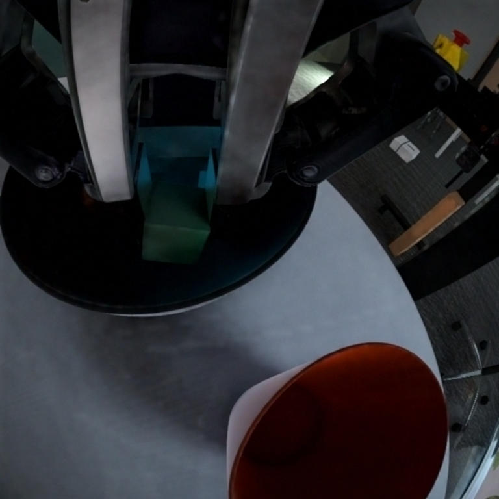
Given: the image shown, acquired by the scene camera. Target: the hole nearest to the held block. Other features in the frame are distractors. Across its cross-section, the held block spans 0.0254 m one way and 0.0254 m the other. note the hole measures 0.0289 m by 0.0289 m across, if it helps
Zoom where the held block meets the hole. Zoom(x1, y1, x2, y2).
zoom(110, 150, 240, 280)
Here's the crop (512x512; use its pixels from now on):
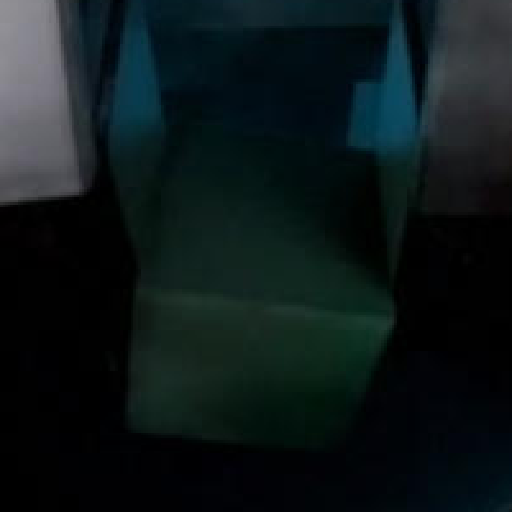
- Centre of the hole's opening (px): [255, 170]
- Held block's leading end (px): [260, 208]
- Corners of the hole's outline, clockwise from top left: [127, 92], [387, 81], [359, 235], [145, 250]
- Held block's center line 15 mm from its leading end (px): [253, 305]
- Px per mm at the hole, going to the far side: 5.3
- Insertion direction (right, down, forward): [-0.24, -0.88, 0.41]
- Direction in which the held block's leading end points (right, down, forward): [-0.13, -0.83, 0.54]
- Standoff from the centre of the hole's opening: 0.005 m
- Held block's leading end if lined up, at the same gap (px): [257, 199]
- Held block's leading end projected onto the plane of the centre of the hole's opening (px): [257, 179]
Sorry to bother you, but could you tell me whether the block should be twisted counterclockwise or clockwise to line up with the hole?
Counterclockwise
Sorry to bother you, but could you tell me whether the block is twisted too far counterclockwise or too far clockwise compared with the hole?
Clockwise
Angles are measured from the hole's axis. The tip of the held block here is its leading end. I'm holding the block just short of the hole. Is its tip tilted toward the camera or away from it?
Away from the camera.
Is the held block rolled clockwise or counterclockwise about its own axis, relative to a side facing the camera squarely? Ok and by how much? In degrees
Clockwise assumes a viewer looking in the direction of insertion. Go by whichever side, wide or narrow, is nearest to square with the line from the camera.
6° clockwise
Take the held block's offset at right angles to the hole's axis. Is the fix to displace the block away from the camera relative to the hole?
No
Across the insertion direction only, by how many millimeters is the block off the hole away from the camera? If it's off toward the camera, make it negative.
+2 mm
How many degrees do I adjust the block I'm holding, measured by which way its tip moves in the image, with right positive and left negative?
-7°
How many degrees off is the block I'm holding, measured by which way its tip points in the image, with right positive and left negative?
7°
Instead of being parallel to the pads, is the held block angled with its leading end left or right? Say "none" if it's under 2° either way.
none
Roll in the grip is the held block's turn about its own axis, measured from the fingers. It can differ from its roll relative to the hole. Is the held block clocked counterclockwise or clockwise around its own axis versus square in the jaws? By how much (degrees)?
10° clockwise
